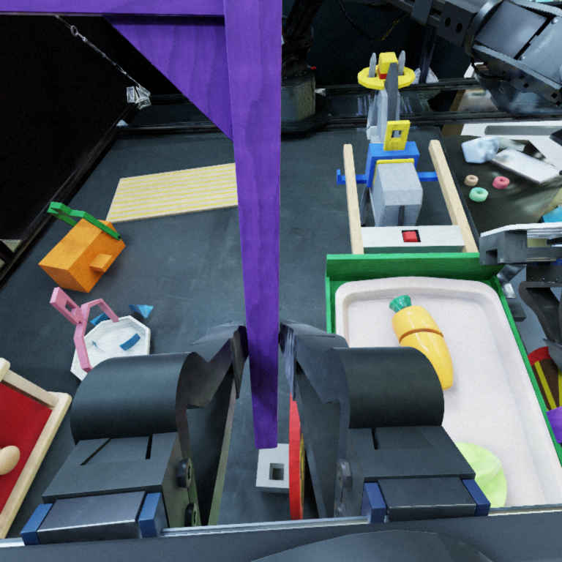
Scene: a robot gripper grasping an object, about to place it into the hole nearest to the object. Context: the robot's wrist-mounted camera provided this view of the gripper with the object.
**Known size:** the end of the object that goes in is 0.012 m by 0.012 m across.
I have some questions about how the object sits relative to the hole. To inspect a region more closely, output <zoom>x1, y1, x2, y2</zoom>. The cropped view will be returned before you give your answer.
<zoom>200, 390, 330, 520</zoom>
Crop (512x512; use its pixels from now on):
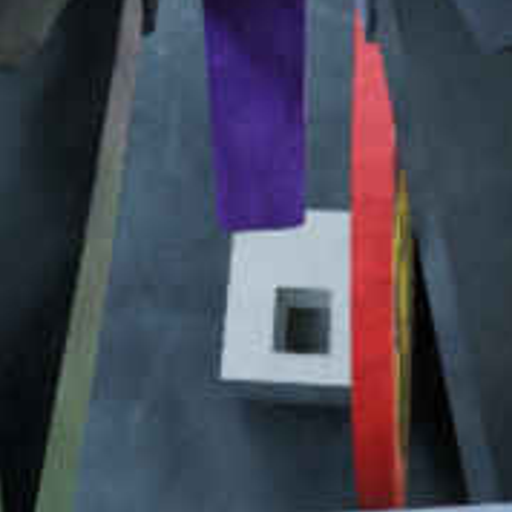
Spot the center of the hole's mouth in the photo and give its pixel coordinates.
(302, 320)
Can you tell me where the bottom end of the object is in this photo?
(260, 199)
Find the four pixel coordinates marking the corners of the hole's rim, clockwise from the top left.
(275, 286), (332, 289), (329, 355), (271, 352)
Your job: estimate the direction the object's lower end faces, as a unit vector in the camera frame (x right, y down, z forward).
[-0.01, 0.80, 0.60]
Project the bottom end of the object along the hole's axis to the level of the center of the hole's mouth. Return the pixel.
(332, 348)
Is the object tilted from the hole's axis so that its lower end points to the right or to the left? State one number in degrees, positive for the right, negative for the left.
-5
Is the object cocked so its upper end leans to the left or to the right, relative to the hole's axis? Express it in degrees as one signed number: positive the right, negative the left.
+5
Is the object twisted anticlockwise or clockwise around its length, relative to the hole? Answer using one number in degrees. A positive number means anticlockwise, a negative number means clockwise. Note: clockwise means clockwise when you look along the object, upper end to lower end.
+8
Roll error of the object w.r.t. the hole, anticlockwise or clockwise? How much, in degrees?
anticlockwise, 8 degrees
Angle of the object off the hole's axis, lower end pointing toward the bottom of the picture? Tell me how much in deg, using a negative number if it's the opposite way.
+14
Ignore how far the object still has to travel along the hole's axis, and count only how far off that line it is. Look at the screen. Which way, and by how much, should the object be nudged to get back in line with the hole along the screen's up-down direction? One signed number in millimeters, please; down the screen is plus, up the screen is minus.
-5.5 mm
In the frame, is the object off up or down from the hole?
down
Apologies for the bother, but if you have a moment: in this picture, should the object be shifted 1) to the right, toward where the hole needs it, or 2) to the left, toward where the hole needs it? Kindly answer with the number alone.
2
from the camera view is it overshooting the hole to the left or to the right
to the right
